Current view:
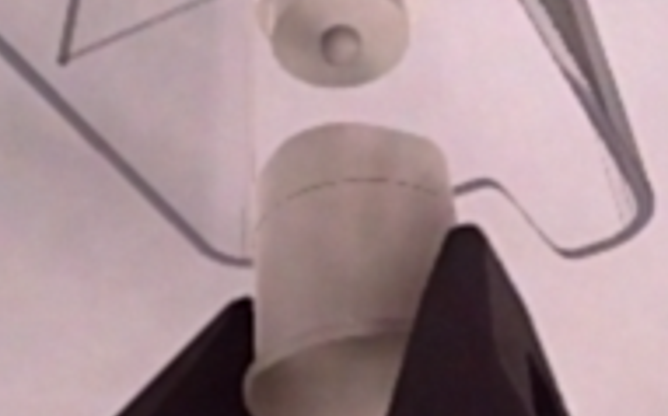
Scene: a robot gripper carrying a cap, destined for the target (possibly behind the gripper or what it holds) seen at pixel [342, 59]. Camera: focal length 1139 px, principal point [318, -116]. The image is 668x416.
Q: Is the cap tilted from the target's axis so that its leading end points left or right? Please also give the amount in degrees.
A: left, 1 deg

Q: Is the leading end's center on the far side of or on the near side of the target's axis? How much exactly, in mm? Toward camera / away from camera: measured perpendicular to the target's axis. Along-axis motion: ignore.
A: far side, 2.8 mm

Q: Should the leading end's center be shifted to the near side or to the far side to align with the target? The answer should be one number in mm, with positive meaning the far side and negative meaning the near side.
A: -2.8

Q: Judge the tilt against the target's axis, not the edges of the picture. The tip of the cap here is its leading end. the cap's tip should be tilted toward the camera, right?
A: no
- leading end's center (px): [350, 179]
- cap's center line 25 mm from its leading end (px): [370, 382]
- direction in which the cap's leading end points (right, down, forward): [-0.06, -0.67, 0.74]
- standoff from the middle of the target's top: 17.8 mm
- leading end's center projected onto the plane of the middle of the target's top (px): [342, 74]
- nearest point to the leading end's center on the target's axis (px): [350, 165]
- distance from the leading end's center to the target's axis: 2.8 mm
